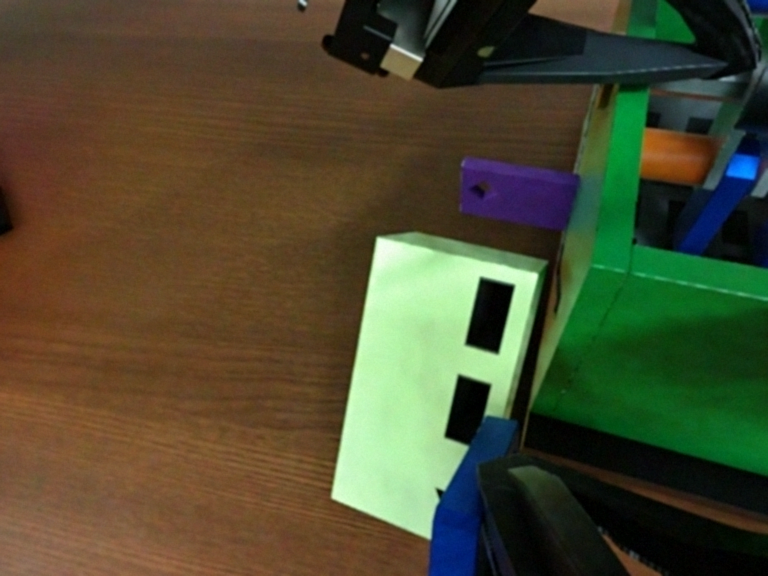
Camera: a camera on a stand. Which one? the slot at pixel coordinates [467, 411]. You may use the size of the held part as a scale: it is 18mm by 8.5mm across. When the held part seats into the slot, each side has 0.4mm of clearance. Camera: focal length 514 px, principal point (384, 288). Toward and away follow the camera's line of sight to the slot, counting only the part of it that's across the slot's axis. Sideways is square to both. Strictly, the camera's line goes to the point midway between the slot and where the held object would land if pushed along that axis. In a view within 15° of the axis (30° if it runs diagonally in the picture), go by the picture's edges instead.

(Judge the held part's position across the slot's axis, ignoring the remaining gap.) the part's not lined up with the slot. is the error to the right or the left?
to the right

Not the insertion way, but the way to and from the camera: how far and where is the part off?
0.9 mm too far from the camera

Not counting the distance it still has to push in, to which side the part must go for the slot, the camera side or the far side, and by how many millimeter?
To the camera side, 0.9 mm.

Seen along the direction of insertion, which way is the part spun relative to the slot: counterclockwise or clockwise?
It's spun counterclockwise.

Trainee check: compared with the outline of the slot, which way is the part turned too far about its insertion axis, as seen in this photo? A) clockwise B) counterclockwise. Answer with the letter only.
B
